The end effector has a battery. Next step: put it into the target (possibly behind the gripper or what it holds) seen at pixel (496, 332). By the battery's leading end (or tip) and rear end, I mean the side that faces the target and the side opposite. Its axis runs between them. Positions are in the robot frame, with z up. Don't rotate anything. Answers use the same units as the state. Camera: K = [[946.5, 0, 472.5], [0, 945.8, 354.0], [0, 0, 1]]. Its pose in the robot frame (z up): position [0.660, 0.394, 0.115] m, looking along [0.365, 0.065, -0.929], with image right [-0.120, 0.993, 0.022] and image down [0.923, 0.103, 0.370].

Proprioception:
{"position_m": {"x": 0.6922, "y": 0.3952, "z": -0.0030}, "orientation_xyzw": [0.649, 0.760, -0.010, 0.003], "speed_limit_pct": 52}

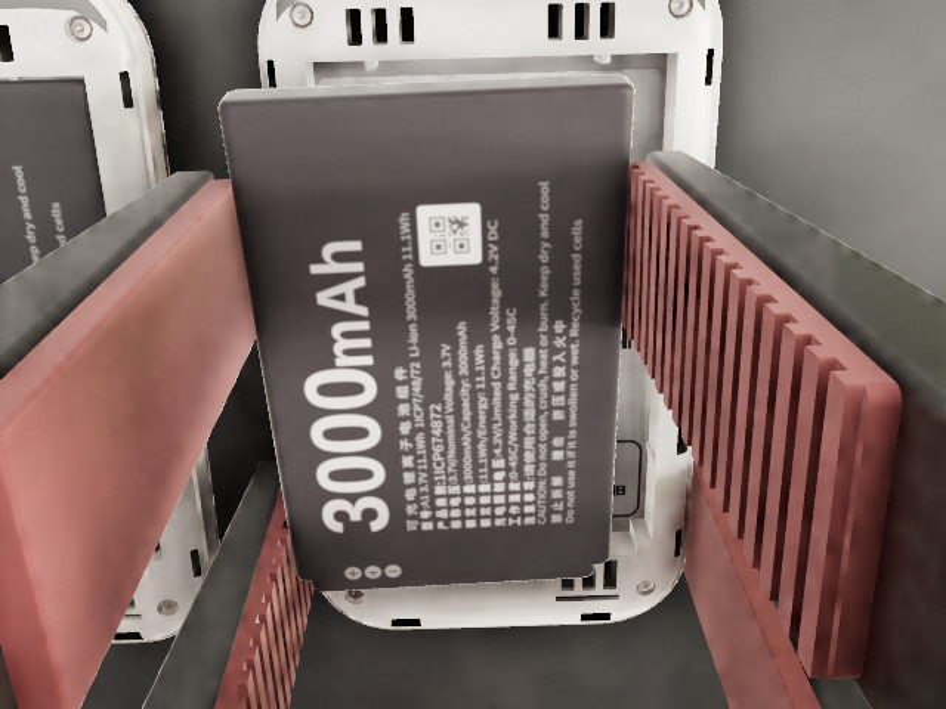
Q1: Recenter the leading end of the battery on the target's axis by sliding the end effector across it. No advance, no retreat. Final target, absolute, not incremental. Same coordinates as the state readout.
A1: {"x": 0.6908, "y": 0.4031, "z": -0.0030}
